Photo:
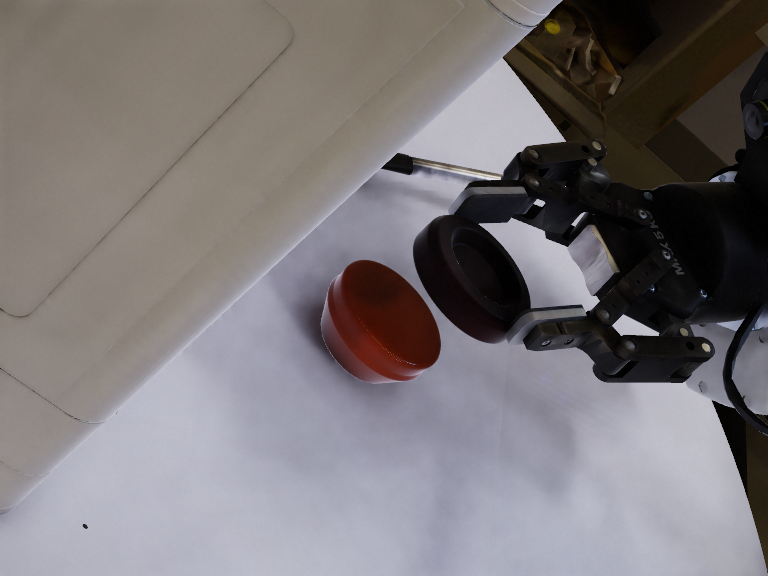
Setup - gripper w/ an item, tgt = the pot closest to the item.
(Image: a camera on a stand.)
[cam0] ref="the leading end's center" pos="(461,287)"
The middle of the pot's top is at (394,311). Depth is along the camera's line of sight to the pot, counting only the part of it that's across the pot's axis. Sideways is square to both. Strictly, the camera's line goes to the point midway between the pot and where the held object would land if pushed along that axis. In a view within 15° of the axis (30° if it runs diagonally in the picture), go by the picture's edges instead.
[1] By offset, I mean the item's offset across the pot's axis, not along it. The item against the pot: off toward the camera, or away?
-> toward the camera
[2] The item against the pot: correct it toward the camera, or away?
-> away
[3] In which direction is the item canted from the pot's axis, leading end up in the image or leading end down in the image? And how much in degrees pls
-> 1° up
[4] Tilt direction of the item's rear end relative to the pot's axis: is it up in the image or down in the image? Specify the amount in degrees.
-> 1° down
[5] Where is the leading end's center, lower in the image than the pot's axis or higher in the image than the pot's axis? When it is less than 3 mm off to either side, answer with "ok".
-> lower
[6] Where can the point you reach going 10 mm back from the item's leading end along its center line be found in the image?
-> (476,275)
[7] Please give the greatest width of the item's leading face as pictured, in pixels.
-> 137
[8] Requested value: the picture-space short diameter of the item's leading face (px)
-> 63
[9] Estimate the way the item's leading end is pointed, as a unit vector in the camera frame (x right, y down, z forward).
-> [-0.67, 0.55, 0.50]
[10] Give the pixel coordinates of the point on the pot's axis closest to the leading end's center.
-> (450,264)
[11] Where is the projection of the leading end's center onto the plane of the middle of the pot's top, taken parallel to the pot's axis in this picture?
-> (404,334)
